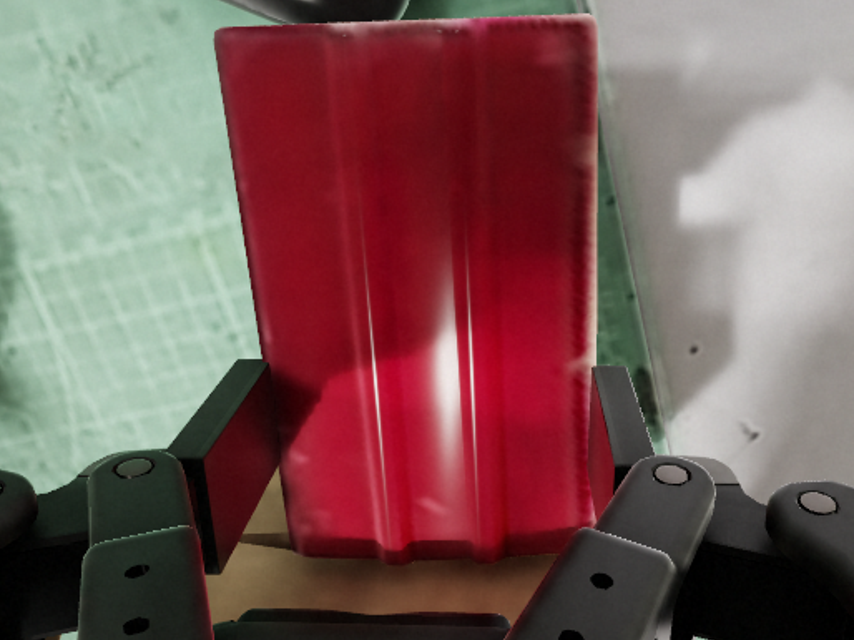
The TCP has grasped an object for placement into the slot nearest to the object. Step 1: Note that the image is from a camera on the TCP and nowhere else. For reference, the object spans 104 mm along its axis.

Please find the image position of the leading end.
[442, 559]
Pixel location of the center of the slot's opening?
[373, 540]
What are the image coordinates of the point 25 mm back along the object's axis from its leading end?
[434, 451]
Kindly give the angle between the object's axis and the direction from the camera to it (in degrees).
52
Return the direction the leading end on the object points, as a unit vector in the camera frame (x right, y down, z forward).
[0.04, 0.94, 0.35]
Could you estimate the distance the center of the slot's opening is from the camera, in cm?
18.7 cm
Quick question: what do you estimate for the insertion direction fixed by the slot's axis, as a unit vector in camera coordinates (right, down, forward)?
[0.05, 0.93, 0.35]
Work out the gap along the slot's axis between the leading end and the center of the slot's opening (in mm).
2
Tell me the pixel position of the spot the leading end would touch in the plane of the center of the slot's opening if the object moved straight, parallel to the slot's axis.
[443, 567]
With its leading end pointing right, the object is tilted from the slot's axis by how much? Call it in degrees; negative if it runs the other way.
-1
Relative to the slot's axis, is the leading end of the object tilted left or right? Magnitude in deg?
1° left
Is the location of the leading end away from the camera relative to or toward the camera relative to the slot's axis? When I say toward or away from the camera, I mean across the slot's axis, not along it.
toward
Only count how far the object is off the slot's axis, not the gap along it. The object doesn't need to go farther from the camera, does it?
Yes, it does.
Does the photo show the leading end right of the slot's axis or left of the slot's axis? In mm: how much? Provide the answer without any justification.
14 mm right
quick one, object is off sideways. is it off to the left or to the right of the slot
to the right
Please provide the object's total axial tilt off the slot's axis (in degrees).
1
